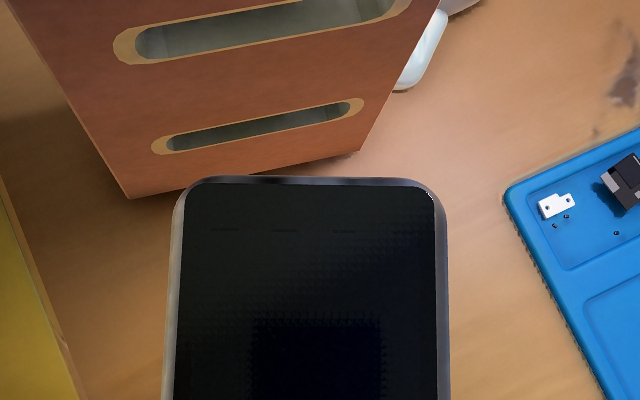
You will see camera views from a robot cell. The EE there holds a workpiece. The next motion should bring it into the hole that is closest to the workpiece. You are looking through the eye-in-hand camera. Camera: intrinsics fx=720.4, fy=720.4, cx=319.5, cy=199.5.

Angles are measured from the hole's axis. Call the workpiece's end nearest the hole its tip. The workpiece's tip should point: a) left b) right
a
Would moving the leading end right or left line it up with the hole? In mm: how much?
Left, 0.3 mm
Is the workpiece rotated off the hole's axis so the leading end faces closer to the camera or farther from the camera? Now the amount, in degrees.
Farther, 1.0 deg
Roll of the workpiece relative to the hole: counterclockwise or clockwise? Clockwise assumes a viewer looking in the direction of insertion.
Counterclockwise
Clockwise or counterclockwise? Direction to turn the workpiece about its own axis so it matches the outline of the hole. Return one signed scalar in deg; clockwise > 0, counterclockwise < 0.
6.5
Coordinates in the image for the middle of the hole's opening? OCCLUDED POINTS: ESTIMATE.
[268, 23]
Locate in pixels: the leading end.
[310, 177]
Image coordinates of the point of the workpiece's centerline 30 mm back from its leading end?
[306, 360]
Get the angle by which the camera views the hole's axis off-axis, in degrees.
64.0 deg
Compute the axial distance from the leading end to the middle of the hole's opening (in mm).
28.6 mm
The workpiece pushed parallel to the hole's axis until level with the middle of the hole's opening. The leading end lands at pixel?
[270, 24]
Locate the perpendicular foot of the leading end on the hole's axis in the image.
[308, 177]
